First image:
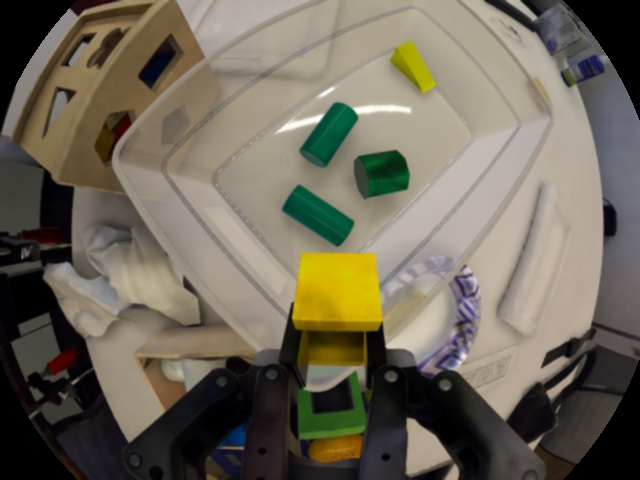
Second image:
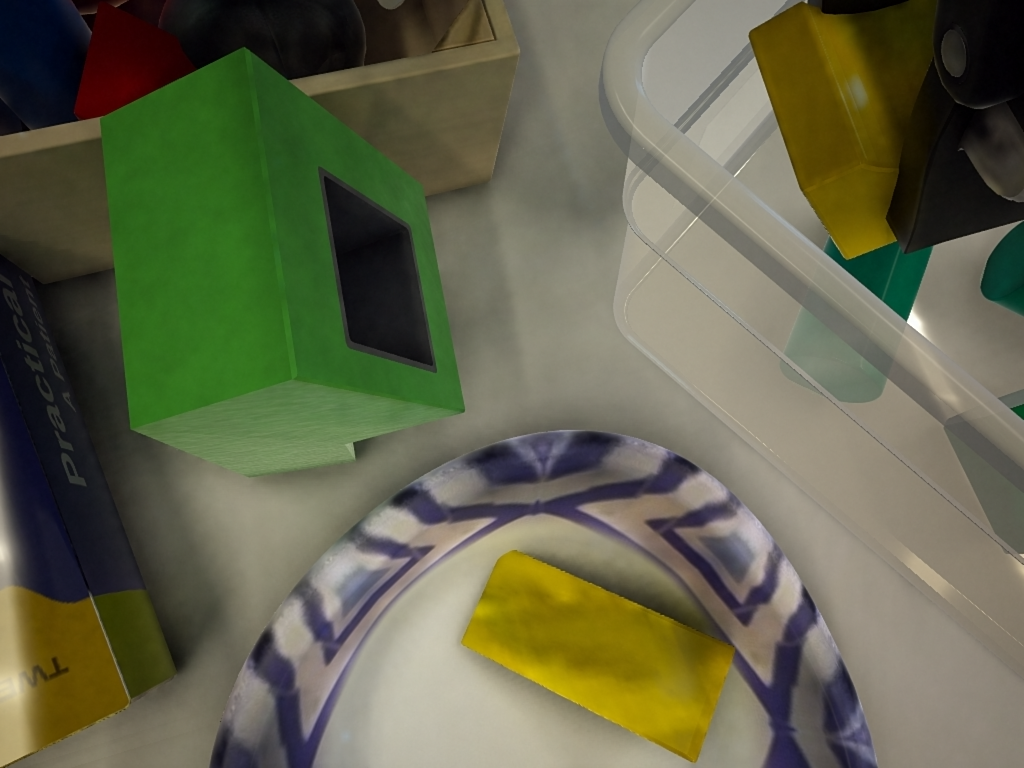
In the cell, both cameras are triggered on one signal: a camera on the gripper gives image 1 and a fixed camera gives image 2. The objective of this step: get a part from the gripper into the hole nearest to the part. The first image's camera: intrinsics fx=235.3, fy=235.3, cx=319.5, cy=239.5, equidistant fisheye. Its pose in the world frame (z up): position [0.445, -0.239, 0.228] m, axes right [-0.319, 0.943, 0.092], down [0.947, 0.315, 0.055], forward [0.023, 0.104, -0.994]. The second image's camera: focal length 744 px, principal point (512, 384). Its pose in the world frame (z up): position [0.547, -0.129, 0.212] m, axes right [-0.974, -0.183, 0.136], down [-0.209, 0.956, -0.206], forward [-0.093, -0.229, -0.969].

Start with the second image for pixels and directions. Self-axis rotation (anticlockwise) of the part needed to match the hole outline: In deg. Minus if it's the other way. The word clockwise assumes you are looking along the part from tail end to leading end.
9.0
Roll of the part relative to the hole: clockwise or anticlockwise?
clockwise
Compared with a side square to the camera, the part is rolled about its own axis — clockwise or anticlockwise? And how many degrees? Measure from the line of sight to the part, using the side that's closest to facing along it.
clockwise, 31.0 deg
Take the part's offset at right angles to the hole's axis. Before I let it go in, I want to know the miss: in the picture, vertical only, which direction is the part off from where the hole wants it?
Down
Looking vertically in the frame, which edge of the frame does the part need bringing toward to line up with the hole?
The top edge
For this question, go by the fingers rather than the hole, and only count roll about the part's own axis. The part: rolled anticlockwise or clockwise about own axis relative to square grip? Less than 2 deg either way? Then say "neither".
neither
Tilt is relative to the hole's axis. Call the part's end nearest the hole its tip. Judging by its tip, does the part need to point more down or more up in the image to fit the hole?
up
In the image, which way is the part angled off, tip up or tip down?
Tip down
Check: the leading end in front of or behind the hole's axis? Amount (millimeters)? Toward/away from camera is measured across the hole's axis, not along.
behind, 3.5 mm
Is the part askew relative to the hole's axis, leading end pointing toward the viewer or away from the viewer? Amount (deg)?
away, 10.4 deg
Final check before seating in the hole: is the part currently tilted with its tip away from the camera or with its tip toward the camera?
It is tilted with its tip 10.4° away from the camera.
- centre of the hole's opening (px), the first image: (331, 394)
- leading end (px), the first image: (335, 341)
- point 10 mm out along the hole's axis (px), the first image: (331, 389)
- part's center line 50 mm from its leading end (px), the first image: (337, 295)
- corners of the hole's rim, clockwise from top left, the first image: (310, 379), (347, 375), (353, 408), (313, 412)
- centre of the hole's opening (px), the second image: (382, 278)
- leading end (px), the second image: (798, 153)
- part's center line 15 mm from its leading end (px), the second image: (897, 106)
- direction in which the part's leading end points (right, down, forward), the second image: [-0.81, 0.32, 0.50]
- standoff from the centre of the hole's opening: 75.4 mm
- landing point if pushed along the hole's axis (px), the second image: (395, 289)
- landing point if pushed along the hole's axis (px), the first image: (332, 389)
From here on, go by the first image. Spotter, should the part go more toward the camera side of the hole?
Yes
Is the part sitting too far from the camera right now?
Yes
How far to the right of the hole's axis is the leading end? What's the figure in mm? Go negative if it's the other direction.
0.3
